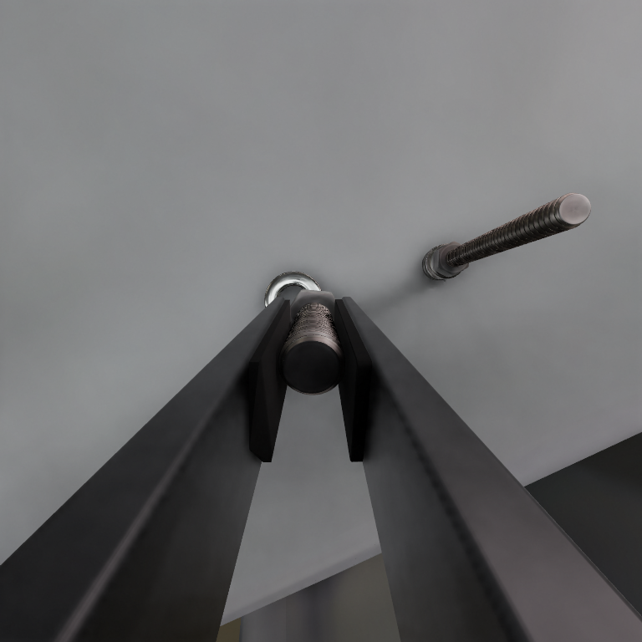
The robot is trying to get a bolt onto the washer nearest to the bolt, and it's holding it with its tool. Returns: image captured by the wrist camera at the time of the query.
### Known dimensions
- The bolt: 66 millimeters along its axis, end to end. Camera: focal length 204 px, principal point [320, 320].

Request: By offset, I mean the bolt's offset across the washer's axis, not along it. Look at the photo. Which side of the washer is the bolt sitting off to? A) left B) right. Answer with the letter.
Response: B
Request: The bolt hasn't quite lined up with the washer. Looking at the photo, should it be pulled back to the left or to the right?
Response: It should be pulled back to the left.
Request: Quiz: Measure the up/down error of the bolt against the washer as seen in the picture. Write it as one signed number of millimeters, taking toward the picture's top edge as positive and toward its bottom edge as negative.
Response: -8.5 mm
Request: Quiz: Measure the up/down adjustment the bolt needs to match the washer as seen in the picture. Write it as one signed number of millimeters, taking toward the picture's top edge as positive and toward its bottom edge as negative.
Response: +8.5 mm
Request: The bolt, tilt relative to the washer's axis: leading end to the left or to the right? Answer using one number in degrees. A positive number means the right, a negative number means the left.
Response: -4
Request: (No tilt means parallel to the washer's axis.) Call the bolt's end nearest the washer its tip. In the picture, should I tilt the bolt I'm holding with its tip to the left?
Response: No
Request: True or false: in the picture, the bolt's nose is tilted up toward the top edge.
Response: True
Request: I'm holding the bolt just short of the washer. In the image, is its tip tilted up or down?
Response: Up
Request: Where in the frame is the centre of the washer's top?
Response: [293, 301]
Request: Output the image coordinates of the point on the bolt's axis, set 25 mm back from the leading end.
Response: [313, 327]
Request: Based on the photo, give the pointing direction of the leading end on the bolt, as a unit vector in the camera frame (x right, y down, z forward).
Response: [-0.02, -0.24, 0.97]
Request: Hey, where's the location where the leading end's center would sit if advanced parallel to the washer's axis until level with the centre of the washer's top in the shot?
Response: [314, 315]
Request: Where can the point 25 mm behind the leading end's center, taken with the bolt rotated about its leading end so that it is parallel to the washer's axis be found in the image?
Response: [309, 317]
